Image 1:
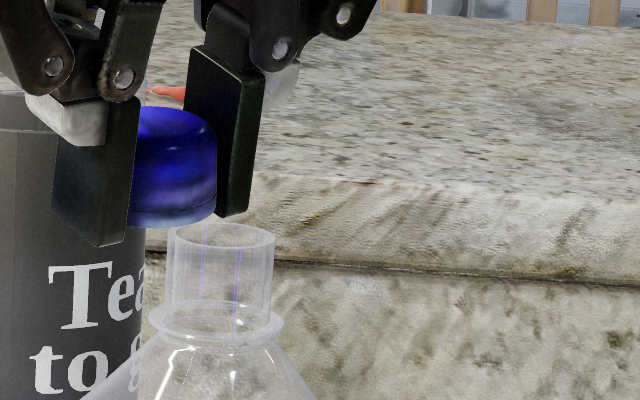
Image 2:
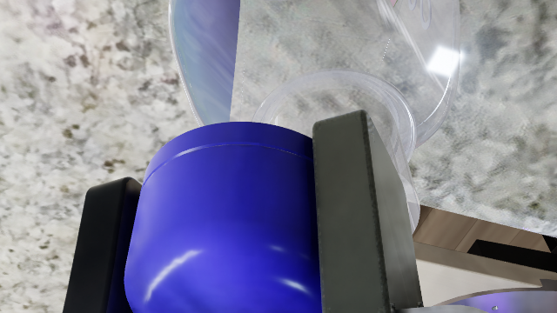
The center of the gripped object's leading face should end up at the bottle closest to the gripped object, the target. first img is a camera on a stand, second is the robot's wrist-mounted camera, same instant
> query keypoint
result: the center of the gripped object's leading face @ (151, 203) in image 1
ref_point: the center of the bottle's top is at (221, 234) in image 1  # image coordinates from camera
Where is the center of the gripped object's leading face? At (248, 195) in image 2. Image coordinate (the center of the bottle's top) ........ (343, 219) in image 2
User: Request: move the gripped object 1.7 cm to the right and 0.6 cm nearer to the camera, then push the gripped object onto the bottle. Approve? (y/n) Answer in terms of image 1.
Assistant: No. Tilt the gripped object's rear end 9 deg further from the camera, pivoting on its leading end. Then make that move, and push it straight on.
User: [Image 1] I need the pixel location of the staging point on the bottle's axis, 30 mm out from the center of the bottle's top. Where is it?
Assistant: (228, 109)
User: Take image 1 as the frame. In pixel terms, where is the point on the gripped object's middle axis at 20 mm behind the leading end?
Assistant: (154, 124)
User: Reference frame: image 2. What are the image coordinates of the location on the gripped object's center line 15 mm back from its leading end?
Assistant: (240, 284)
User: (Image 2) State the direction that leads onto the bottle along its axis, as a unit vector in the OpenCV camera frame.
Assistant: [-0.01, -0.62, 0.78]
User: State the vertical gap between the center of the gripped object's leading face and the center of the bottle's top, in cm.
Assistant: 0.5 cm
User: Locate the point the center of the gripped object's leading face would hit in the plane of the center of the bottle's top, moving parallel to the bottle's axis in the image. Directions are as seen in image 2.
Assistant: (249, 173)
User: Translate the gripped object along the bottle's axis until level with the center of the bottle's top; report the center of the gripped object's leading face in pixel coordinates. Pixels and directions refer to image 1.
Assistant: (150, 224)
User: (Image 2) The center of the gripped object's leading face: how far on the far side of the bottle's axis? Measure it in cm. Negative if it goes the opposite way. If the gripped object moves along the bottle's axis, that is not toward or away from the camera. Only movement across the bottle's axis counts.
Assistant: -1.1
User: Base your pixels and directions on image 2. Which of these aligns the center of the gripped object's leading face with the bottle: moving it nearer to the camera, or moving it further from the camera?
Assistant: further
